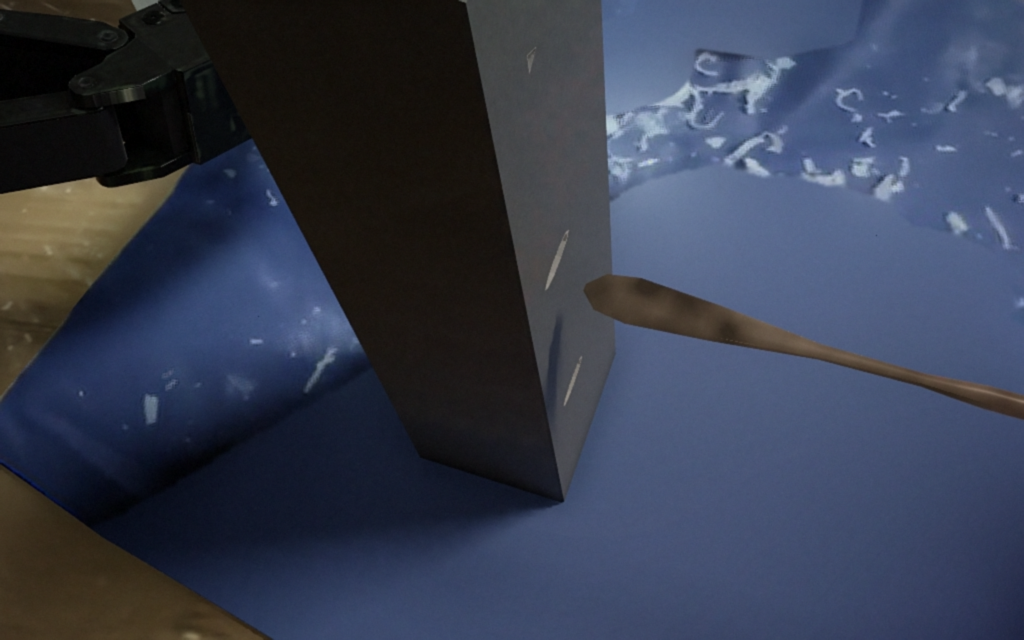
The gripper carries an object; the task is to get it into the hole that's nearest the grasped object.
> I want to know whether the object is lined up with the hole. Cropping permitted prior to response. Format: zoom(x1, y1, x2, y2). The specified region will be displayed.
zoom(480, 140, 790, 450)
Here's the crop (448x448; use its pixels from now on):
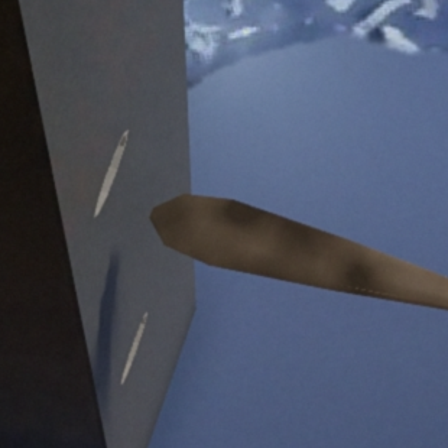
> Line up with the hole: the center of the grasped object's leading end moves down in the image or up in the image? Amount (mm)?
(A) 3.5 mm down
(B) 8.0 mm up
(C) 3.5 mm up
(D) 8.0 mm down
C
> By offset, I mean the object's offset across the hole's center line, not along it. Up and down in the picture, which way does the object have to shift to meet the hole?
Up
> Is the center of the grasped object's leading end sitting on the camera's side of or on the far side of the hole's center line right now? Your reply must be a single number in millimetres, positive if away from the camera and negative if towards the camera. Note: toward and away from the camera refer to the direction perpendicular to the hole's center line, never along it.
7.1
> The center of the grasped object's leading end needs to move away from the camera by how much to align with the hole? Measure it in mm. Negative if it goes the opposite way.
-7.1
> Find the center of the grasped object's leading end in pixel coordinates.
(151, 213)
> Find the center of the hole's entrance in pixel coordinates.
(111, 173)
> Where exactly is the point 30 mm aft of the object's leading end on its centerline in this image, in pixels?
(390, 277)
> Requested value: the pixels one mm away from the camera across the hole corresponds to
1.8
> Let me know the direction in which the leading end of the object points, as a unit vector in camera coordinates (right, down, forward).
[-0.93, -0.26, 0.25]
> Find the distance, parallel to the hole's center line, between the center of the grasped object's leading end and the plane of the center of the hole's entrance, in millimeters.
4.6 mm
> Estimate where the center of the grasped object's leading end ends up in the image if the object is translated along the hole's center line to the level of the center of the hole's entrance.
(115, 203)
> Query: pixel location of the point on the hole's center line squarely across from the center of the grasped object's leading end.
(148, 182)
